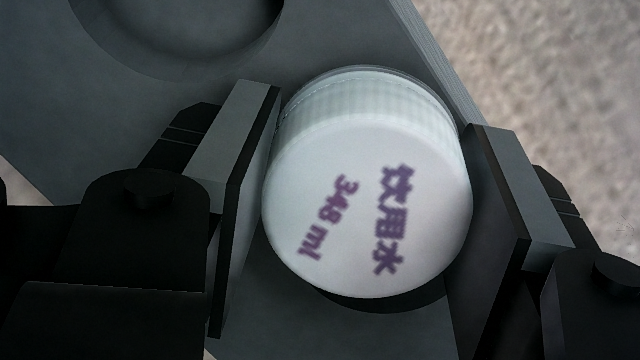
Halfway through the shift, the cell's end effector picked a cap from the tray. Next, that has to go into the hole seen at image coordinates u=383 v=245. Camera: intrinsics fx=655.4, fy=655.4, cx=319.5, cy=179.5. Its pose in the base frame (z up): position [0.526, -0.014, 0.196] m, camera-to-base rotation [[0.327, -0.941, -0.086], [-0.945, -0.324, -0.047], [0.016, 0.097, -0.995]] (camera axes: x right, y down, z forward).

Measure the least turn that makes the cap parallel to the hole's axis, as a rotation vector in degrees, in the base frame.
[2, -3, 1]
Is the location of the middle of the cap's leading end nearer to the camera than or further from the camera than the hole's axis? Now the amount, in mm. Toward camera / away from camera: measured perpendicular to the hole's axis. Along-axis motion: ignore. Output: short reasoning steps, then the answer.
Leading end at (364, 155), hole at (383, 245)
Gap along the axis ≈ 3.9 mm
Pushed straight in, it lands at (364, 144)
Its miss has a component of 101.5 px nearer to the camera
Scale that way ≈ 4.67 px/mm
Offset = 101.5 / 4.67 = 21.7 mm
So: 21.7 mm nearer
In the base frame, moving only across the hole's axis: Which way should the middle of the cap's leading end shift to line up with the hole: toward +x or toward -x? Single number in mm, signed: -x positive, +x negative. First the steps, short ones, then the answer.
Move to the right ≈ 2.9 mm, along [0.37, -0.92, 0.09]
Move further from the camera ≈ 21.7 mm, along [-0.82, -0.37, -0.43]
x: 2.9 × 0.37 + 21.7 × -0.82 = -16.7 mm
So: 16.7
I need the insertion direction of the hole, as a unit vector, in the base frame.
[0.44, 0.08, -0.90]
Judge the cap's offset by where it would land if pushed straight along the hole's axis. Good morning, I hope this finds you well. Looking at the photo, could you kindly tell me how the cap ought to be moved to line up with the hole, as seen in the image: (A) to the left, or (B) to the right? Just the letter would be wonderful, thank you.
B
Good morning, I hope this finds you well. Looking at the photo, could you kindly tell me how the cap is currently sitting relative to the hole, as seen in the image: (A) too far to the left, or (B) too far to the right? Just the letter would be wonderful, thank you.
A
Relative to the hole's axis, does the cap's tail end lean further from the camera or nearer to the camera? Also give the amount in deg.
4° nearer
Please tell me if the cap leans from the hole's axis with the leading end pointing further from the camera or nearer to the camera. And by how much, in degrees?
4° further
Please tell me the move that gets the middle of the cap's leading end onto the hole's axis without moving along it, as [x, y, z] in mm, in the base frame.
[-16.8, -10.7, -9.1]
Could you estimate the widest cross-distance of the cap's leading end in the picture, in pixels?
189
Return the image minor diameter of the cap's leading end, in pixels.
170
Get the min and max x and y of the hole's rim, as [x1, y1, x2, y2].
[292, 165, 477, 313]
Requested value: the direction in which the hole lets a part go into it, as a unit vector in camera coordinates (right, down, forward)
[0.05, -0.52, 0.85]
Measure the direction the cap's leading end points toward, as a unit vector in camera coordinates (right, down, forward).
[0.07, -0.47, 0.88]
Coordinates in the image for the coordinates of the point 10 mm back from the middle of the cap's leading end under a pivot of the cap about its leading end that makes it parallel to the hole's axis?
(364, 187)
